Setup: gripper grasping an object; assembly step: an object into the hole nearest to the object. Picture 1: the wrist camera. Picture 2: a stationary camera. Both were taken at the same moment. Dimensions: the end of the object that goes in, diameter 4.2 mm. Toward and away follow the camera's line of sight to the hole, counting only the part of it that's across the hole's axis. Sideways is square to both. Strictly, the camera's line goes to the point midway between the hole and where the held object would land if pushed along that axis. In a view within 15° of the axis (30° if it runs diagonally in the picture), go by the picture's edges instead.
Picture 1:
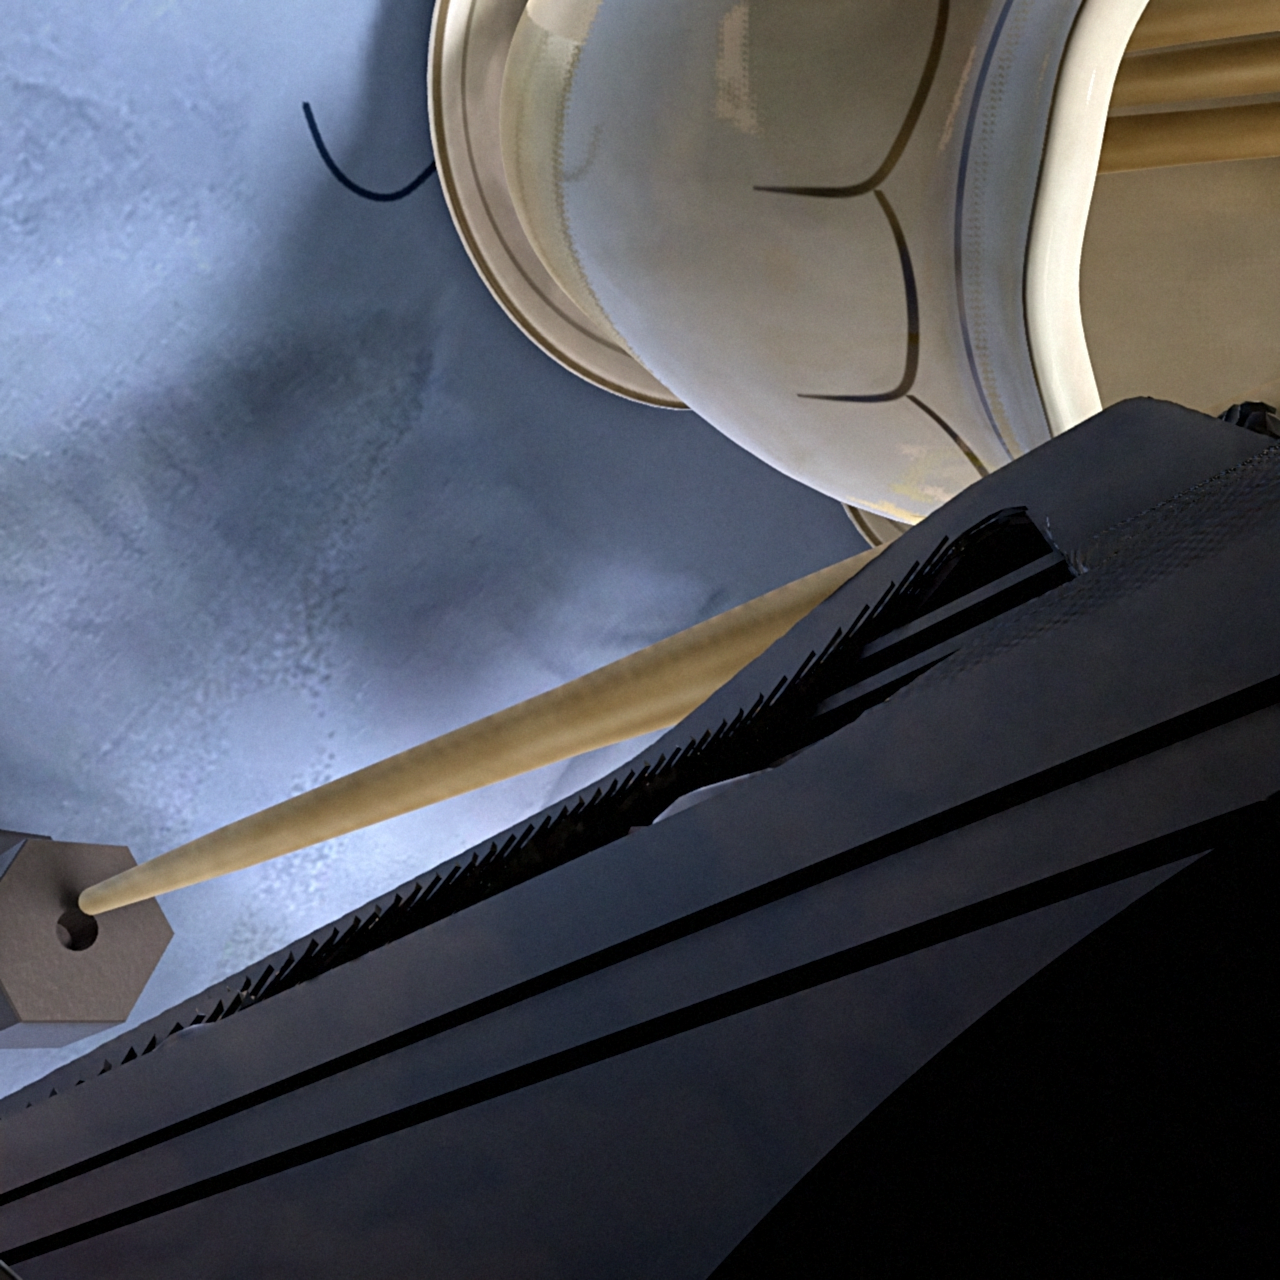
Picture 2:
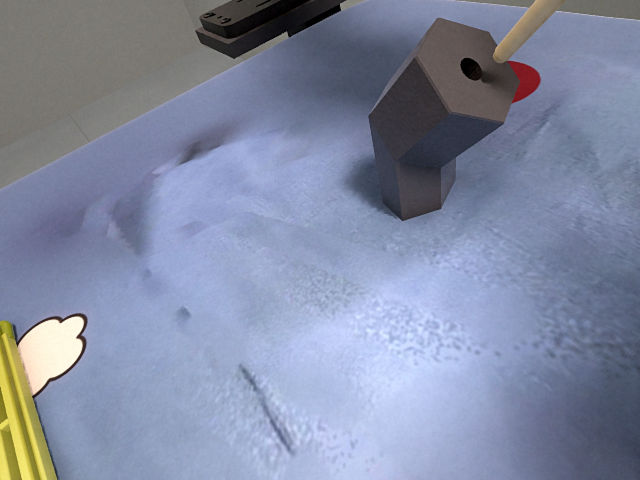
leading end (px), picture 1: (88, 902)
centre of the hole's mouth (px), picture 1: (77, 929)
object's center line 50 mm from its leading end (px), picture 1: (234, 847)
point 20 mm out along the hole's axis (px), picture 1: (134, 900)
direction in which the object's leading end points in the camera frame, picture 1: [-0.63, 0.26, 0.73]
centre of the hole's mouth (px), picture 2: (471, 69)
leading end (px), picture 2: (498, 58)
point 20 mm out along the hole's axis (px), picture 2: (541, 0)
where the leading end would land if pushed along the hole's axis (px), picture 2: (481, 74)
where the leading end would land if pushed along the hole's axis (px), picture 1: (73, 910)
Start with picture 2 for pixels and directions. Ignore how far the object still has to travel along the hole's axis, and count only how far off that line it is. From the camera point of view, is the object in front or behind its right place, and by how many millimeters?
Behind, 1.4 mm
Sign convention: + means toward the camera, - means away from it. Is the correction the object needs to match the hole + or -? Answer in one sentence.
The correction is +.
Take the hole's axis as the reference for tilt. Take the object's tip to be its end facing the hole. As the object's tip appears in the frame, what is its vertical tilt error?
Tip tilted down
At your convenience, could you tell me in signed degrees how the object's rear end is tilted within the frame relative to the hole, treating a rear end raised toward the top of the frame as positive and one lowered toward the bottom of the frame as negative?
+5°
